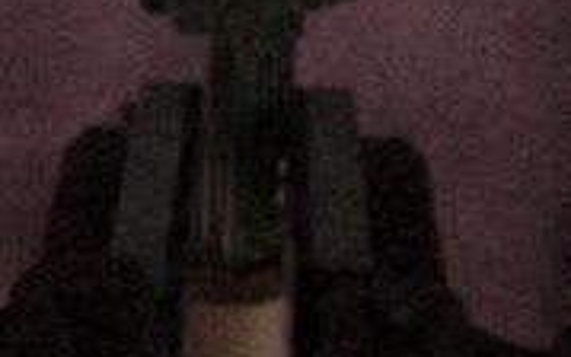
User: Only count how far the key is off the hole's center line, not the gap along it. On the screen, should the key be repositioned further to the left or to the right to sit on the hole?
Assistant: It should be repositioned further to the right.
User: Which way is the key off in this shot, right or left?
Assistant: It's off to the left.
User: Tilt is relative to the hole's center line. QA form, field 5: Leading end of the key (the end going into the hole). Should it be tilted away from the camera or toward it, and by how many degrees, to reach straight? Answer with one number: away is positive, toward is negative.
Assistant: -20°
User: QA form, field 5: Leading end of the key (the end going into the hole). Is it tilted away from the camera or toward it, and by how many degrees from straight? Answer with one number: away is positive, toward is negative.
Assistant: 20°
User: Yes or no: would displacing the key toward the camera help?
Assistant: No
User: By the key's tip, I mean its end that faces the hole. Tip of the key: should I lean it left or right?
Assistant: Right.
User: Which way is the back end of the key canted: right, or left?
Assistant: It's canted right.
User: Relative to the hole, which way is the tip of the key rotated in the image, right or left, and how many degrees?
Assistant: Left, 6 degrees
